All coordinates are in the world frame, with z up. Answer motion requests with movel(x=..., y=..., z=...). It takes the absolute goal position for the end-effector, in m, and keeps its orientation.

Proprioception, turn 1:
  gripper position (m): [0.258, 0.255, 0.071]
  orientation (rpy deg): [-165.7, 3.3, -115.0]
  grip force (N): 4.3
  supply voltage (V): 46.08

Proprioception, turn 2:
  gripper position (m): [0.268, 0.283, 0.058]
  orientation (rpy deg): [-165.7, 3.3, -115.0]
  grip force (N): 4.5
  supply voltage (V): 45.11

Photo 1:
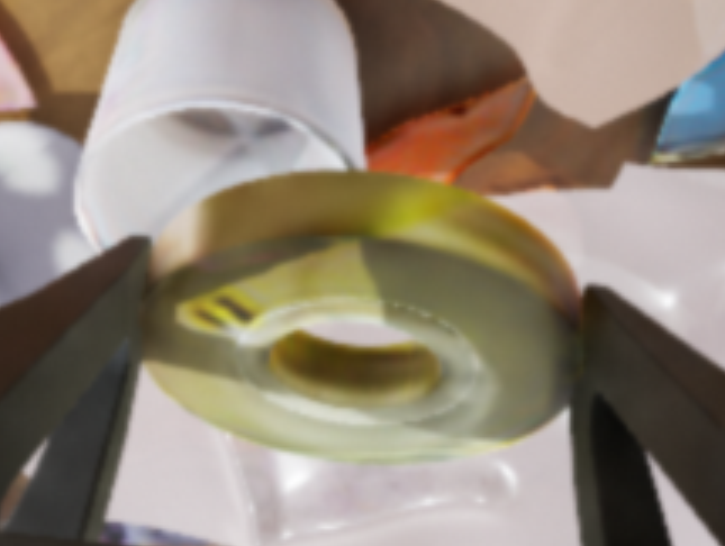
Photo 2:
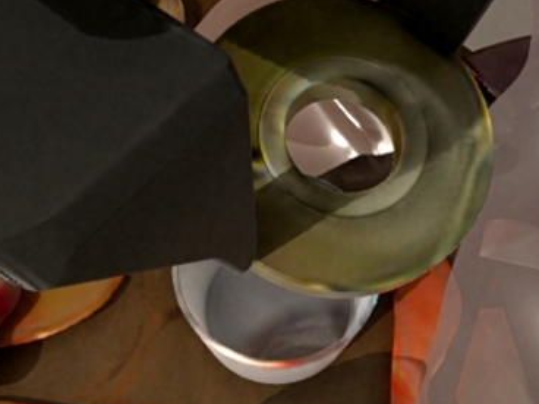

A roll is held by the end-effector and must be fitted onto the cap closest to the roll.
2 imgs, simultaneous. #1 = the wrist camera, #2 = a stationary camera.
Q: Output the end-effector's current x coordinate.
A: 0.268 m

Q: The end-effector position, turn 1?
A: [0.258, 0.255, 0.071]
